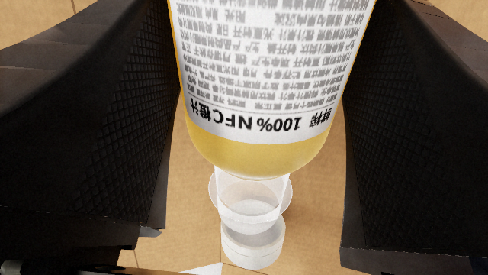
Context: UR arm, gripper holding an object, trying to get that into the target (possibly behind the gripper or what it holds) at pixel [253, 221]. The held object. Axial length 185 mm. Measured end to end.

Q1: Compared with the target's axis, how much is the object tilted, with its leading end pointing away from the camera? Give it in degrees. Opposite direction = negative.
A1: 14
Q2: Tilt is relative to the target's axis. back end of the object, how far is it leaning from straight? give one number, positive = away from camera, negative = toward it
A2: -14°
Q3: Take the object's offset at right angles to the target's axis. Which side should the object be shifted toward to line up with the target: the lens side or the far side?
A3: the far side
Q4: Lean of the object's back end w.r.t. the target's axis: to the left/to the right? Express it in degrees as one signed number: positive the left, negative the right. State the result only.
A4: -1
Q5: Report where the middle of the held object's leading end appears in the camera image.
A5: [248, 204]
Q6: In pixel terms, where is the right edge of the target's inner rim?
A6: [282, 224]
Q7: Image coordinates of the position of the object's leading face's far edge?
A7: [251, 180]
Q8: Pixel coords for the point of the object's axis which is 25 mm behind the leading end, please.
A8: [251, 173]
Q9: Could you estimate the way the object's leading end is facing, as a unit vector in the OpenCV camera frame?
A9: [-0.04, 0.80, 0.60]
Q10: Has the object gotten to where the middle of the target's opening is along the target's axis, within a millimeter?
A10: no
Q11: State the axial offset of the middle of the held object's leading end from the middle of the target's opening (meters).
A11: 0.018
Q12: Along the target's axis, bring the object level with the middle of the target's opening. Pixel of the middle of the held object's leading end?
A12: [246, 228]
